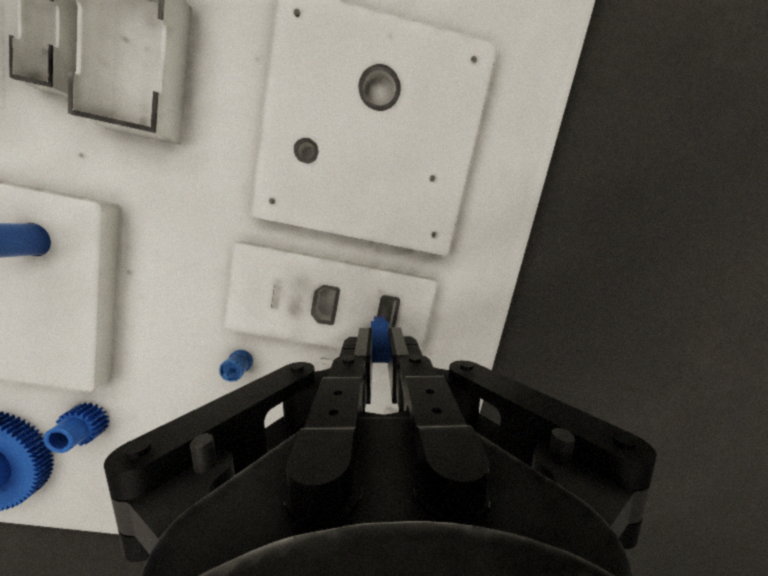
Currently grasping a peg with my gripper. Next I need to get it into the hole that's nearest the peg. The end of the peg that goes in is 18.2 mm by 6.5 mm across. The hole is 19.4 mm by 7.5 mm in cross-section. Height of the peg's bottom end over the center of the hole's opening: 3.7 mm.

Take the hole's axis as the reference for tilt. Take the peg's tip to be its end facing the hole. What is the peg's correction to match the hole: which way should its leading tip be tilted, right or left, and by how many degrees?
Left, 3 degrees
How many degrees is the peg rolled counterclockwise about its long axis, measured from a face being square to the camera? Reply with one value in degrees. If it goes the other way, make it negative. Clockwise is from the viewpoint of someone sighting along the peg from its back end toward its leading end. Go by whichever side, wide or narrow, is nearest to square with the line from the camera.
-2
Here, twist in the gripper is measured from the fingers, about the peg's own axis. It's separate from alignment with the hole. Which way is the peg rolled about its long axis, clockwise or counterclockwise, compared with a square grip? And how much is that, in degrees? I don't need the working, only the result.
0°
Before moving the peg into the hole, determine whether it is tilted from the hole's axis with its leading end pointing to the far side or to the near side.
near side
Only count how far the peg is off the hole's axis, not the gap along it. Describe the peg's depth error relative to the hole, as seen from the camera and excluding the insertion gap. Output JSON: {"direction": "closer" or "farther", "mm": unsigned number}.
{"direction": "farther", "mm": 6.8}
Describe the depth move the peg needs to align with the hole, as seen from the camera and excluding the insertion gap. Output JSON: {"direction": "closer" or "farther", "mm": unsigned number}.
{"direction": "closer", "mm": 6.8}
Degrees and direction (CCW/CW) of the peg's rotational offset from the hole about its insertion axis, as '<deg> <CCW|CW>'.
11 CCW
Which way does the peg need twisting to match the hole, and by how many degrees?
Clockwise, 11°
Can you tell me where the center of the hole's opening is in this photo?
(387,315)
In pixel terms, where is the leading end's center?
(379,330)
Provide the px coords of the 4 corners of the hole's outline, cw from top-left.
(384,298), (396,301), (390,332), (377,330)
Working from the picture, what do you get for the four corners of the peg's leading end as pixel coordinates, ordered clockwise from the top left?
(373,316), (385,316), (384,344), (373,344)
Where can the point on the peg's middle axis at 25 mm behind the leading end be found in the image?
(380,352)
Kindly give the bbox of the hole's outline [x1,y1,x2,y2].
[377, 298, 396, 332]
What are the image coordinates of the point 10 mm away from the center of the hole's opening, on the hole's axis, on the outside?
(388,320)
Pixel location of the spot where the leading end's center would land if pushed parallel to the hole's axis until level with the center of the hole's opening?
(379,328)
